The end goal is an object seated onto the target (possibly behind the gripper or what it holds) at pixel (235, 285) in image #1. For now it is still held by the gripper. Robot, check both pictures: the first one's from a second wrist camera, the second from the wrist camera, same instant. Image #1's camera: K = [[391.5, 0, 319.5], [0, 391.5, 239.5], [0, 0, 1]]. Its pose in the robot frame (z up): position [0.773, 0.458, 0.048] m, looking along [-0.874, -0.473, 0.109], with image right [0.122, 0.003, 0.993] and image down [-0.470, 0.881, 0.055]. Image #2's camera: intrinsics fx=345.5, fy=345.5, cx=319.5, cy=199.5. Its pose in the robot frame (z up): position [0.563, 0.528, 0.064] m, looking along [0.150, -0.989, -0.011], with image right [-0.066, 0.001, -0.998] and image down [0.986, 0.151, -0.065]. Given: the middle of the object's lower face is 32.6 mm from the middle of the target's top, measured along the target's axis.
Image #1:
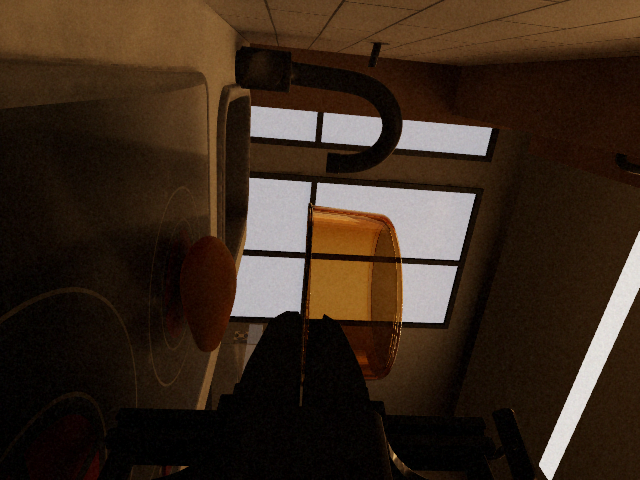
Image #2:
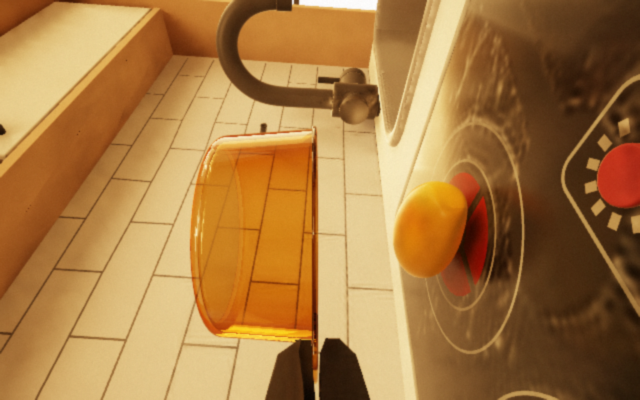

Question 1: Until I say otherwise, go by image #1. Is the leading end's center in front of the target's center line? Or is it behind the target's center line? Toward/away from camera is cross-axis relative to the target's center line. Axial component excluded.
In front
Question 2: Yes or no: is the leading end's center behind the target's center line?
No
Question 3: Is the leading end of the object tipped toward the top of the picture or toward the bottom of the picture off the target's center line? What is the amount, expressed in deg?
0.2° down
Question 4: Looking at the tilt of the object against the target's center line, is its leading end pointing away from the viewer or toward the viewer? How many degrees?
3.8° away
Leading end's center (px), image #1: [304, 291]
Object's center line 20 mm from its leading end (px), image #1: [346, 293]
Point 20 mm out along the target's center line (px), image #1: [278, 287]
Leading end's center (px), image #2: [316, 233]
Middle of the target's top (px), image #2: [395, 231]
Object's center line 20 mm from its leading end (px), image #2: [267, 233]
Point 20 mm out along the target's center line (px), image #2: [347, 228]
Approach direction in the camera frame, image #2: [1.00, 0.06, 0.01]
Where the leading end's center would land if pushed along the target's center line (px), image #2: [396, 238]
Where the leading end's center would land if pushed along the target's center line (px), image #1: [235, 288]
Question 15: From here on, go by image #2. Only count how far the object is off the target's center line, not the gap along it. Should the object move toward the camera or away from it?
away
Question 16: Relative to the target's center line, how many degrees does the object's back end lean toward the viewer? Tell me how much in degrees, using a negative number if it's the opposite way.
0.3
